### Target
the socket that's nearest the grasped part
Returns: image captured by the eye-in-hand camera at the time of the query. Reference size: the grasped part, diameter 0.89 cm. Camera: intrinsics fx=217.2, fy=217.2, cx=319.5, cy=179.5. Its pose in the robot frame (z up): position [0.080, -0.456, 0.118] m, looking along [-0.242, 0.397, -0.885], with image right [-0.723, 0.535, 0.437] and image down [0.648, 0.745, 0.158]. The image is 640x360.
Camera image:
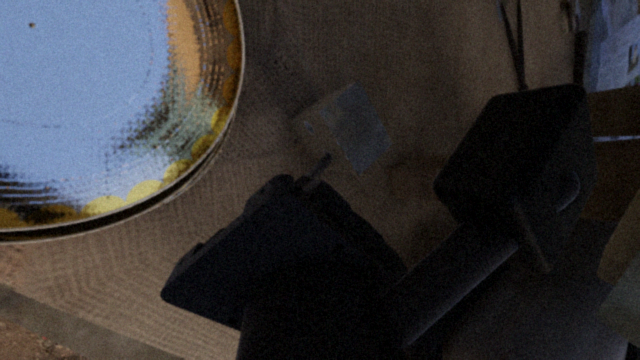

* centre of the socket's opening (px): x=328, y=155
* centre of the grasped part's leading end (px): x=327, y=159
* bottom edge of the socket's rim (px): x=332, y=159
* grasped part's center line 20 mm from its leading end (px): x=313, y=174
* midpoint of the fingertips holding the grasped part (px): x=303, y=184
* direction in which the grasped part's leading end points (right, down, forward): [0.64, -0.67, 0.39]
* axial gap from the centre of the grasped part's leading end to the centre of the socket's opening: 3.0 mm
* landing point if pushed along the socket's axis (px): x=330, y=157

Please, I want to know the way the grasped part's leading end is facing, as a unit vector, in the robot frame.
[-0.99, -0.01, -0.17]

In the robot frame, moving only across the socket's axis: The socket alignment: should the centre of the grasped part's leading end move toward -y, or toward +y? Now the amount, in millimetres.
-y, 2.7 mm

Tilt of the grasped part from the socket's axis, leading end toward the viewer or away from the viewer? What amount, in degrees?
away, 9°

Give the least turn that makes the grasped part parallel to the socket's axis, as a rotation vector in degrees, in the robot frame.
[0, 10, 0]

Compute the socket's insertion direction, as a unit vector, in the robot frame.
[-1.00, 0.00, 0.00]

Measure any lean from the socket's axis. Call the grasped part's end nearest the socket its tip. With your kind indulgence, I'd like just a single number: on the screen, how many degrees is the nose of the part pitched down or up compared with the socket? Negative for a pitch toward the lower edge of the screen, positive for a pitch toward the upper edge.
+4°

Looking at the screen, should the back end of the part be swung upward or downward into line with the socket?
upward

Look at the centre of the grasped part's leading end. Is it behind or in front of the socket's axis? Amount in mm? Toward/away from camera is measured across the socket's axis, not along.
Unclear from this view: probably between 2.0 mm in front and 9.0 mm behind. A closer look or another angle would help.
